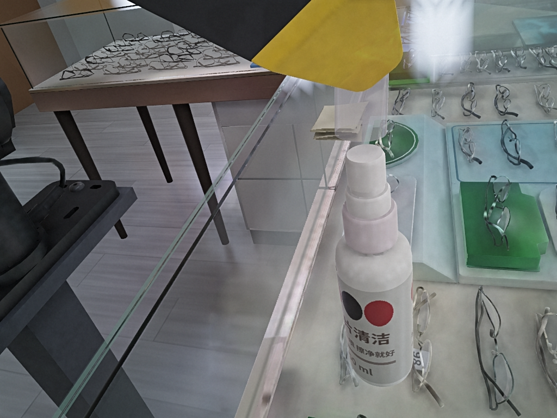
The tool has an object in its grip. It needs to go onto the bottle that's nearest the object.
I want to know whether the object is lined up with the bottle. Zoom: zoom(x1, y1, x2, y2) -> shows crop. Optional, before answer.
zoom(320, 80, 430, 190)
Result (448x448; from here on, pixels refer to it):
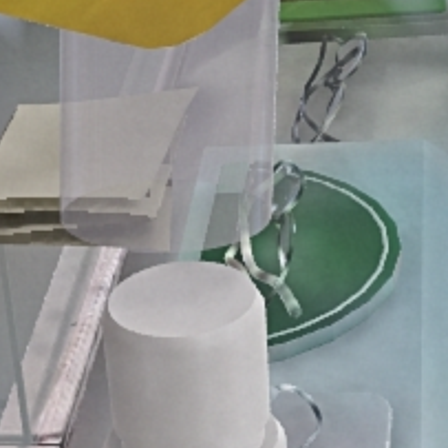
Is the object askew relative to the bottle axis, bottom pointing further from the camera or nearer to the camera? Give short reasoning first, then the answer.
If it were straight, the object would be seen about 63° from end-on
It's seen about 70° from end-on
Its back end leans 70 - 63 = 7° further from the camera, so its bottom points nearer to the camera
Final answer: Nearer
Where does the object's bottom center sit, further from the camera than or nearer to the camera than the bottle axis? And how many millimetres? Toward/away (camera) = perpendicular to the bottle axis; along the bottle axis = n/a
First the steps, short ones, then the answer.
Bottom at (165, 214), bottle at (181, 296)
Gap along the axis ≈ 5.1 mm
Pushed straight on, it lands at (169, 272)
Its miss has a component of 25.6 px further from the camera
Scale that way ≈ 6.22 px/mm
Offset = 25.6 / 6.22 = 4.1 mm
Final answer: Further, 4.1 mm
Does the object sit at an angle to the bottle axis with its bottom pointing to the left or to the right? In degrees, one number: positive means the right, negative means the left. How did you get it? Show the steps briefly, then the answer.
Bottom at (165, 214)
10 mm back along its center line: (167, 89)
If it were straight, that would be at (155, 95)
The difference has a component of 11.7 px to the right
At about 13.44 px/mm, that's 11.7 / 13.44 = 0.9 mm
Its back end leans asin(0.9 / 10) = 5° that way, so its bottom points to the left
Final answer: -5
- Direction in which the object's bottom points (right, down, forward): [0.08, 0.87, 0.49]
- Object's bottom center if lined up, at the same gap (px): (177, 238)
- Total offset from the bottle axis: 4.2 mm
